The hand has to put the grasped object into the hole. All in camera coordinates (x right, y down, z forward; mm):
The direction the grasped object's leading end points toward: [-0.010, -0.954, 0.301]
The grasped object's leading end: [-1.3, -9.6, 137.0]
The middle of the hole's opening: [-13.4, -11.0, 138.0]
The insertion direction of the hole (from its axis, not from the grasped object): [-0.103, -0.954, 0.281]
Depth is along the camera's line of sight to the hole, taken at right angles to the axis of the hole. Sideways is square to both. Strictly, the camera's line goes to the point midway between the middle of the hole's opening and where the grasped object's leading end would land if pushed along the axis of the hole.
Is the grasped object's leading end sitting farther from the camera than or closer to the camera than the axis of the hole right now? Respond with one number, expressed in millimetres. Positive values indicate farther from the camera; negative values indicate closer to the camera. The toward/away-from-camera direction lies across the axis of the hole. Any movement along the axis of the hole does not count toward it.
-0.7

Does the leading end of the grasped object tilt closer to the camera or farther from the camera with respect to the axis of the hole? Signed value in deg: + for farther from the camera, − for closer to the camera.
1

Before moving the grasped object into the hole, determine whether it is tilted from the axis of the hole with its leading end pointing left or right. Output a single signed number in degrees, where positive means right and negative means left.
5

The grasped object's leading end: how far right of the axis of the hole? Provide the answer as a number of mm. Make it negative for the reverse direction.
11.8
